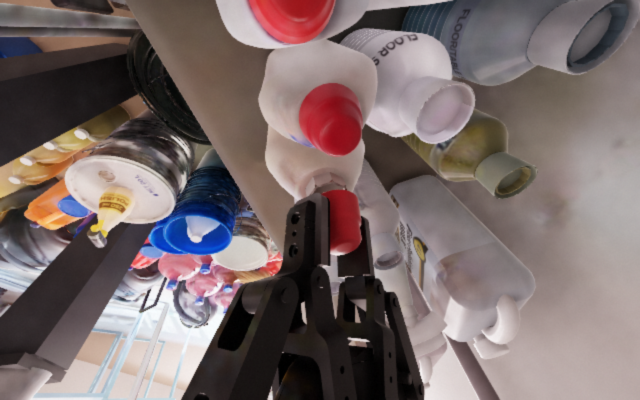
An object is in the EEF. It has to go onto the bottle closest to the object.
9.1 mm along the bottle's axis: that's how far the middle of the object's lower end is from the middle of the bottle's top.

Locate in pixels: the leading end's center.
[331, 208]

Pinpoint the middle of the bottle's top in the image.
[328, 199]

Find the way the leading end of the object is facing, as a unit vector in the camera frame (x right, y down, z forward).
[-0.23, -0.74, 0.63]

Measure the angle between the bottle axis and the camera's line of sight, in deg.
41.1 deg

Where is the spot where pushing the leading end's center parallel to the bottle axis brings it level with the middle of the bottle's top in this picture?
[328, 199]

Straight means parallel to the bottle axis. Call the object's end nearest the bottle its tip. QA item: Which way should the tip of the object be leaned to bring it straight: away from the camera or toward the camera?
The tip should be leaned 10.0° away from the camera.

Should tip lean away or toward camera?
away

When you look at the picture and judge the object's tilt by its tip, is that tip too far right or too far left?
The tip is too far left.

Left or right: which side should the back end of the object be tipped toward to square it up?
Left

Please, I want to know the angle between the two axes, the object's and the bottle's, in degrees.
10.3 deg
